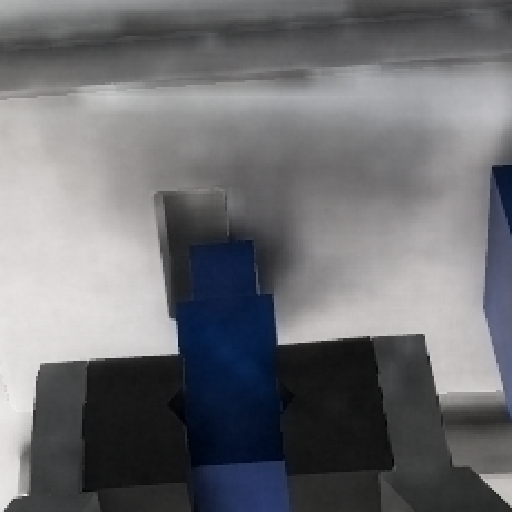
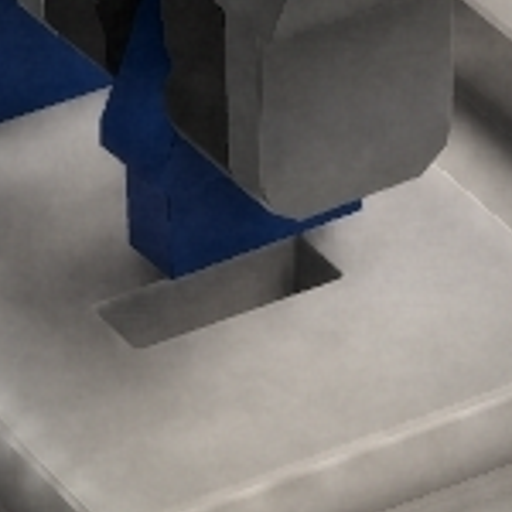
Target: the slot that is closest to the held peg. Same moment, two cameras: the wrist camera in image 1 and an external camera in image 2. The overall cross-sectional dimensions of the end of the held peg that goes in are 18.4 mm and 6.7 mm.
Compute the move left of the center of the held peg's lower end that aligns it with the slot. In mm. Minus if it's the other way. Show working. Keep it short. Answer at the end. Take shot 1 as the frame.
Leading end at (230, 302), slot at (196, 257)
Gap along the axis ≈ 2.7 mm
Pushed straight in, it lands at (229, 285)
Its miss has a component of 31.8 px right
Scale that way ≈ 9.07 px/mm
Offset = 31.8 / 9.07 = 3.5 mm
Answer: +3.5

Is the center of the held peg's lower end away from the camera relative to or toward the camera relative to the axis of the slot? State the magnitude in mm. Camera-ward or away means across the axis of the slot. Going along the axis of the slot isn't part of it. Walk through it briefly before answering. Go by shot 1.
Shot 1: leading end at (230, 302), slot at (196, 257)
Shot 2: leading end at (245, 226), slot at (217, 290)
Let g be the gap along the axis, d the offset away from shot 1's camera, and s the offset to the right in shot 1
s ≈ 3.5 mm
In shot 1 it looks 5.1 mm out along the axis: 0.7 g + 0.72 d - 0.01 s = 5.1
In shot 2 it looks 2.5 mm across the axis (right is positive): 0.89 d - 0.45 s = 2.5
Solving: g = 2.6 mm, d = 4.6 mm
Answer: 4.6 mm away

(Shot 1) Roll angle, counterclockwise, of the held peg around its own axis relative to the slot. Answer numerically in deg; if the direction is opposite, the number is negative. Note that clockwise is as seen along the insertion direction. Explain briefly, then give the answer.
Across its leading end, its midline runs from (199, 305) to (260, 300)
Matched to the slot, that would run from (199, 304) to (260, 300)
So it's rolled about 2° counterclockwise
Answer: +2
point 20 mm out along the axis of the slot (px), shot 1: (200, 399)
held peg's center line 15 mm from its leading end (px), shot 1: (237, 411)
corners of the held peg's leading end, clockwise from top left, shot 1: (189, 245), (252, 239), (268, 356), (209, 361)
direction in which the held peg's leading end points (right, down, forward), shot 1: [0.04, -0.61, 0.79]
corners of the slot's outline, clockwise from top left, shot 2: (89, 305), (296, 231), (345, 275), (136, 349)
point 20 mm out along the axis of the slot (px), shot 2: (210, 82)
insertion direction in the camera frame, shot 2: [0.08, 0.83, 0.56]
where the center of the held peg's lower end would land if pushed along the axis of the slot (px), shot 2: (246, 253)
